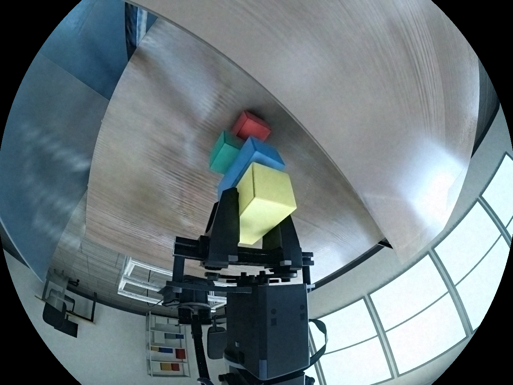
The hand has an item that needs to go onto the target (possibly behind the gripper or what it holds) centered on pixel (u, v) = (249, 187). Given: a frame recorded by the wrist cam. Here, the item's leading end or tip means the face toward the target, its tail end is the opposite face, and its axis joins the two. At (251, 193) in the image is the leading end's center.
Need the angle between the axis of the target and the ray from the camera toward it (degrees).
41°
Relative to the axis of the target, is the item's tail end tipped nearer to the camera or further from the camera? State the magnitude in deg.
Further, 9°
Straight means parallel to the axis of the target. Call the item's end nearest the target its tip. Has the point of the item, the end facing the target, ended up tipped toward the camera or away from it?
Toward the camera
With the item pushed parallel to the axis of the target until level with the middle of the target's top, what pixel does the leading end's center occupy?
(249, 187)
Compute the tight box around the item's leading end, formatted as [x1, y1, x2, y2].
[220, 160, 289, 216]
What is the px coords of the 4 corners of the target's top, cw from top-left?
(255, 149), (286, 165), (245, 216), (216, 207)
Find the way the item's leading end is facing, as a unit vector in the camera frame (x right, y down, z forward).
[-0.06, -0.79, 0.62]
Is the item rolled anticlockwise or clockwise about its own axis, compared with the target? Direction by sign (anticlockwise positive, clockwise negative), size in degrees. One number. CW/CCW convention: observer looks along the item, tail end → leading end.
+7
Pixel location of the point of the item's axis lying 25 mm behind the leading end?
(252, 223)
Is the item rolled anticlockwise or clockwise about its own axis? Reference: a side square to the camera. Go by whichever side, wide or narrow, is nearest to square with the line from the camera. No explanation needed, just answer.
Clockwise
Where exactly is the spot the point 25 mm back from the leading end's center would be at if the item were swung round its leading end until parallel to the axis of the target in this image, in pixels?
(257, 218)
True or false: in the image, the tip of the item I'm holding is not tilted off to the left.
True
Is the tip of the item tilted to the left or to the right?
The tip is tilted to the right.
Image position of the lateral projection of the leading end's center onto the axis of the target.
(251, 194)
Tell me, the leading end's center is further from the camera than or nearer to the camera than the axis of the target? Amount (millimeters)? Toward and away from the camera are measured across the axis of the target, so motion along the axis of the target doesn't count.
Nearer, 0.3 mm
